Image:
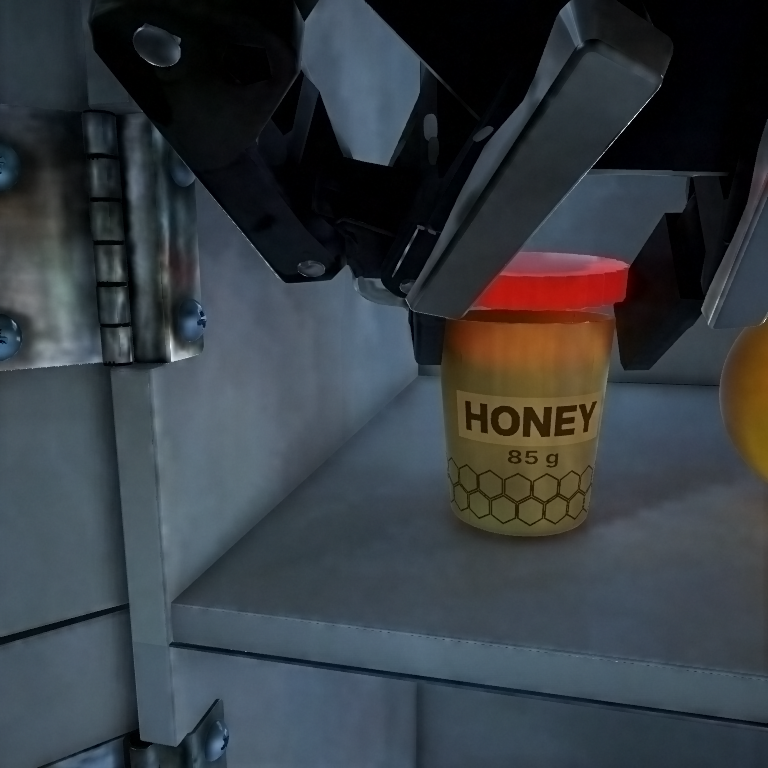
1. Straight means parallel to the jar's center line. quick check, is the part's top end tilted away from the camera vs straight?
no
